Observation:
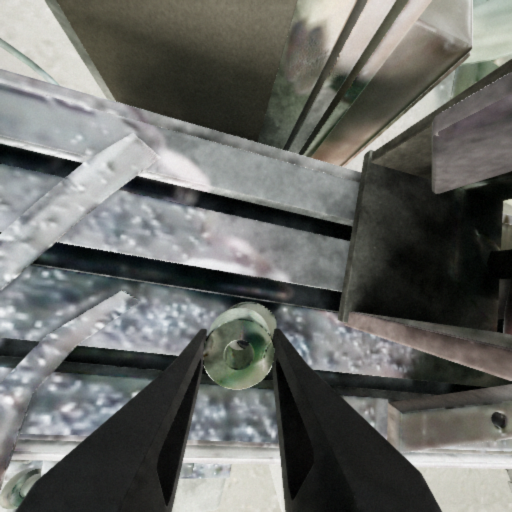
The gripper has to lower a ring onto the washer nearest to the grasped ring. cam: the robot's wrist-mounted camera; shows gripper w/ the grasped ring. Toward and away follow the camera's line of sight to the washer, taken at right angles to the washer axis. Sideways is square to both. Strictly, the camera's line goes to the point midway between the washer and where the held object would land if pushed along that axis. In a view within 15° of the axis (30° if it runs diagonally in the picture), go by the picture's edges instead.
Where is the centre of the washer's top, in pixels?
[249, 336]
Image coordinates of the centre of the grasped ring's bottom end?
[239, 337]
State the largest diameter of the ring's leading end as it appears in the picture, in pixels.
62 px
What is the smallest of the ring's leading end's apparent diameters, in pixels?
59 px
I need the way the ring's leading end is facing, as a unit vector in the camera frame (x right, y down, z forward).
[-0.08, -0.04, 1.00]
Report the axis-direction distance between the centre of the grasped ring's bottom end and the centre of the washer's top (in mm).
9 mm
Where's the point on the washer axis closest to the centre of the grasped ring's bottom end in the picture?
[251, 340]
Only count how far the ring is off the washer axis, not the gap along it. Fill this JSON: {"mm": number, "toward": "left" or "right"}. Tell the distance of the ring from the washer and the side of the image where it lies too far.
{"mm": 6, "toward": "left"}
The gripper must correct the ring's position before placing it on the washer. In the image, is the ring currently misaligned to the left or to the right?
To the left
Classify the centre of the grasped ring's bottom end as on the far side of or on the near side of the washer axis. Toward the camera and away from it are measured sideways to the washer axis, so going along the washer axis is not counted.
near side
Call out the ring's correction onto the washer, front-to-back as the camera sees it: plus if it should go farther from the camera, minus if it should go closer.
+5 mm
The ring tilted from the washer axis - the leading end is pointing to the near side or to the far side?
near side
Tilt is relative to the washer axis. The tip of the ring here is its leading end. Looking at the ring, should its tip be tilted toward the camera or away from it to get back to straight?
away
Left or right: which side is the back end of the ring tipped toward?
Left
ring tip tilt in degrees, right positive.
8.7
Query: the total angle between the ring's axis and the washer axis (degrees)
10.4°
